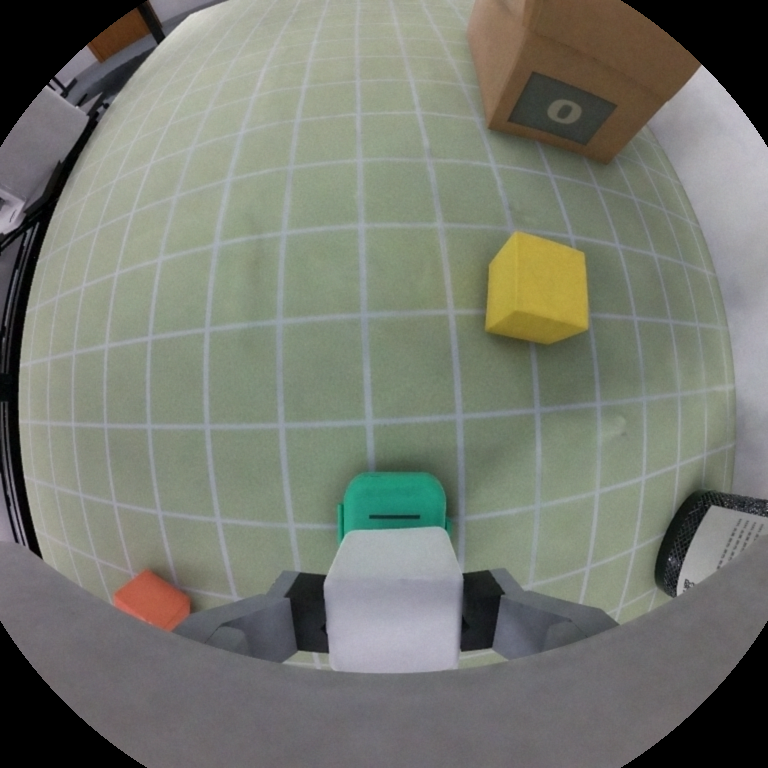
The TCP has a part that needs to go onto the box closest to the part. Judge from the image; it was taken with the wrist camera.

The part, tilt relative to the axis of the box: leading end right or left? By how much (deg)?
1 degree right
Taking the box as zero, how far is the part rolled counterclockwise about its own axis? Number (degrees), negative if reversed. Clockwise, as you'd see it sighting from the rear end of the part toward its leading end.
+2
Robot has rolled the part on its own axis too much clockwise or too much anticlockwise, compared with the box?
anticlockwise
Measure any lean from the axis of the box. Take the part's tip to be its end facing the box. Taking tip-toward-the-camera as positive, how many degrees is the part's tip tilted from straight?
-6 degrees
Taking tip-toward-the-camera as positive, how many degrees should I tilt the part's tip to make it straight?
6 degrees
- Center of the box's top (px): [394, 546]
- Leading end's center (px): [396, 573]
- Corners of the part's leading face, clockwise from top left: [342, 528], [446, 524], [445, 609], [348, 613]
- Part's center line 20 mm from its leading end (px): [398, 602]
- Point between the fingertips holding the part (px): [394, 594]
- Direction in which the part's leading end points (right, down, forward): [0.01, 0.17, 0.99]
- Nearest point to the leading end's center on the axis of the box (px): [397, 572]
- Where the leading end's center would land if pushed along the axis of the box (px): [393, 546]
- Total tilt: 6 degrees
